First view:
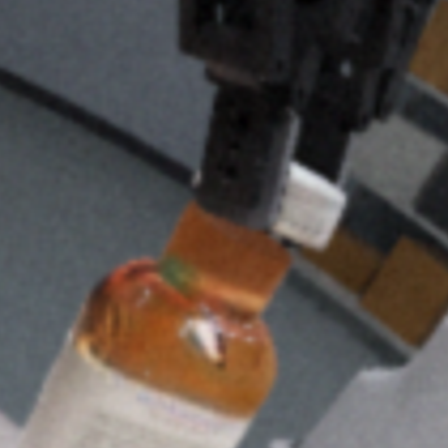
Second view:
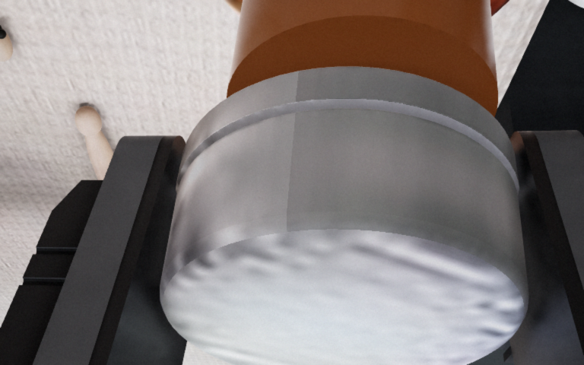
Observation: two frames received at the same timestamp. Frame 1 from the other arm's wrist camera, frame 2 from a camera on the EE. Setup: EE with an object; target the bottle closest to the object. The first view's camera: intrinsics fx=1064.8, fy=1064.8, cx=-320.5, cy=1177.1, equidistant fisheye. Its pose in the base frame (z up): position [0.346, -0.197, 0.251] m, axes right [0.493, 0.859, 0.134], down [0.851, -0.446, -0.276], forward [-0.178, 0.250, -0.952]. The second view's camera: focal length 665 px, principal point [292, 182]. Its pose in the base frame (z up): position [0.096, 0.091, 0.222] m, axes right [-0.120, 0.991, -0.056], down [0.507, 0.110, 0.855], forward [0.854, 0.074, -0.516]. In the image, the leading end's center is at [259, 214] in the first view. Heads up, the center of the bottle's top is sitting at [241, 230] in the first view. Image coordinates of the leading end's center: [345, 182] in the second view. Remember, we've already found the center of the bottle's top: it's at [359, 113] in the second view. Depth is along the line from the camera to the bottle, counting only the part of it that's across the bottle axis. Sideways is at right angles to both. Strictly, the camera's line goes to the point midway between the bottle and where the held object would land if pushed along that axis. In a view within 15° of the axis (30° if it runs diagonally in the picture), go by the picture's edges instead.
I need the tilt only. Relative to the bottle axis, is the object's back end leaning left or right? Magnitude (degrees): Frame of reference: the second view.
Right, 1°
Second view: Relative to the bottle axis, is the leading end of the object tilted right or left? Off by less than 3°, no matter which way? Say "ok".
ok
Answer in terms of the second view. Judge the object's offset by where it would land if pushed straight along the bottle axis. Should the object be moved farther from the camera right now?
No
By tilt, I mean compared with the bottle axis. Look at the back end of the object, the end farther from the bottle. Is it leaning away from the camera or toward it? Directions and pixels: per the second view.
Toward it
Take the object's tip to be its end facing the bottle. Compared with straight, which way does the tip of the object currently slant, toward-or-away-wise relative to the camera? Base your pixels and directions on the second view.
Away from the camera
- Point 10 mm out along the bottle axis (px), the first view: [255, 205]
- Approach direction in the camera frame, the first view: [-0.13, 0.28, 0.95]
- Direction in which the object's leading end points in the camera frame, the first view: [-0.09, 0.34, 0.94]
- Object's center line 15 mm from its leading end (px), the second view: [344, 291]
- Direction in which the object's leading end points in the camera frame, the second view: [0.05, -0.81, 0.58]
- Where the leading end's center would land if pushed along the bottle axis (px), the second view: [346, 127]
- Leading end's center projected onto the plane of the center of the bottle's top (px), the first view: [247, 236]
